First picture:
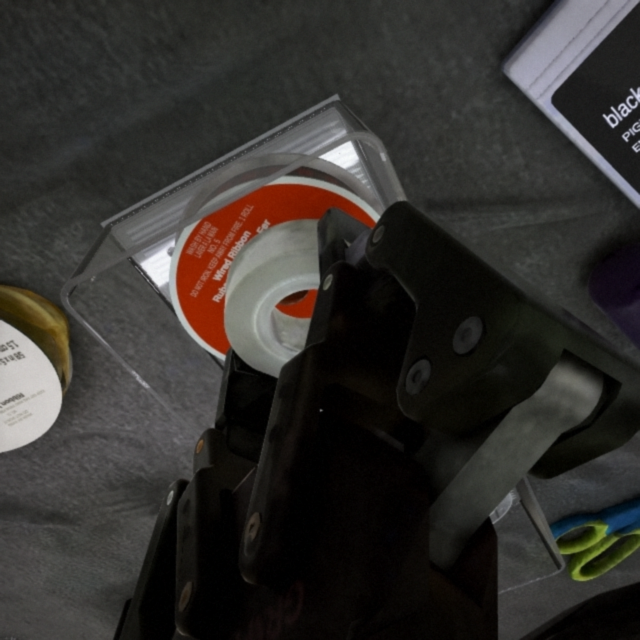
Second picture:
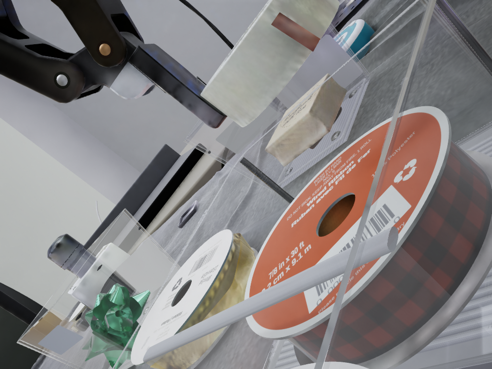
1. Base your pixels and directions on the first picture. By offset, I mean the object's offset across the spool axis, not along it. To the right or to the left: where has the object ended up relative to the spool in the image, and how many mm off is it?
To the right, 9 mm
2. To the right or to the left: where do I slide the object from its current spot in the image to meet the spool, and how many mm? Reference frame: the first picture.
To the left, 9 mm
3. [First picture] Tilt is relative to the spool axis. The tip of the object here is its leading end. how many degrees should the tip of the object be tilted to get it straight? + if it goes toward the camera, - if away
-2°
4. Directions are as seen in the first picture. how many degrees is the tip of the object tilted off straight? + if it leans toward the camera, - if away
+2°
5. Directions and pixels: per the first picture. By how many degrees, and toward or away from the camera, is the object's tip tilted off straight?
2 degrees, toward the camera.
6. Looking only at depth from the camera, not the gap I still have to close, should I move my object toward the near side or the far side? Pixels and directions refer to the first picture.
Toward the far side.
